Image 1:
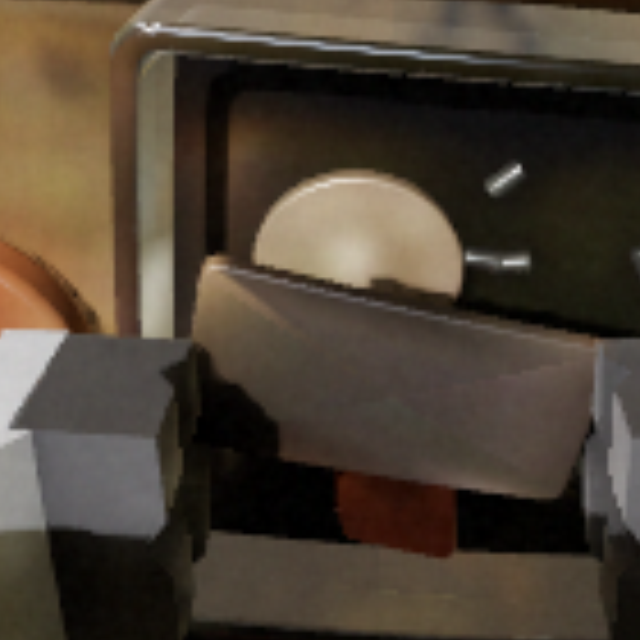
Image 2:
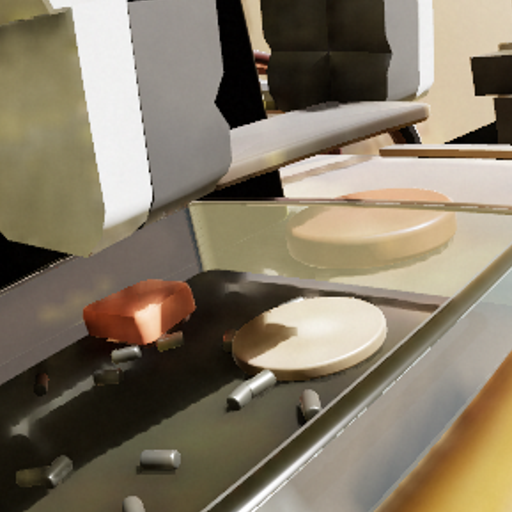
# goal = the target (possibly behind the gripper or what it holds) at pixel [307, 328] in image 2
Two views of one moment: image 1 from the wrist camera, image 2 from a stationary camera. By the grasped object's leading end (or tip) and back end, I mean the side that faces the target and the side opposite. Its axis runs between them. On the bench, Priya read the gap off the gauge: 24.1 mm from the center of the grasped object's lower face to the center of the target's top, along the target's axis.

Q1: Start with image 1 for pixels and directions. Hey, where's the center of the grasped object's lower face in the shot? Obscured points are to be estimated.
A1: [395, 379]

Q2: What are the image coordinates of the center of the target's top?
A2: [358, 271]

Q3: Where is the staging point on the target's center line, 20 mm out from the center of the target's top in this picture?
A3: [348, 402]

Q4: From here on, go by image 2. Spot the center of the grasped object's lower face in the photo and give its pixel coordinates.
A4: [288, 145]

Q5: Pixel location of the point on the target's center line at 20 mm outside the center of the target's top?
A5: [275, 175]

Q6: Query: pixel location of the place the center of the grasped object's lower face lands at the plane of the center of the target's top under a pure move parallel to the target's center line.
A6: [328, 347]

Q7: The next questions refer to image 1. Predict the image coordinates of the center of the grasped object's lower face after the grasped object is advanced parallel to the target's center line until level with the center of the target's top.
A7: [399, 220]

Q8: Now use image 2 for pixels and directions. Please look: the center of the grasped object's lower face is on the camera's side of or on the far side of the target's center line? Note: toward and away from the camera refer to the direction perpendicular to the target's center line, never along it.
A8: Camera's side

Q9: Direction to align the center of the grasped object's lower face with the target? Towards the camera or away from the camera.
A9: Away

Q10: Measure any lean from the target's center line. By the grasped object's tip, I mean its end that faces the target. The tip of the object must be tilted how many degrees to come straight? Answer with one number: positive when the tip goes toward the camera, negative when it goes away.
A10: +2°

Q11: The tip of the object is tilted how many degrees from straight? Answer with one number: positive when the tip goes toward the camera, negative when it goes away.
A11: -2°

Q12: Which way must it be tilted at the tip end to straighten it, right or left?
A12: right

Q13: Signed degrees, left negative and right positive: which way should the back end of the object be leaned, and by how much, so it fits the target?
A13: -2°
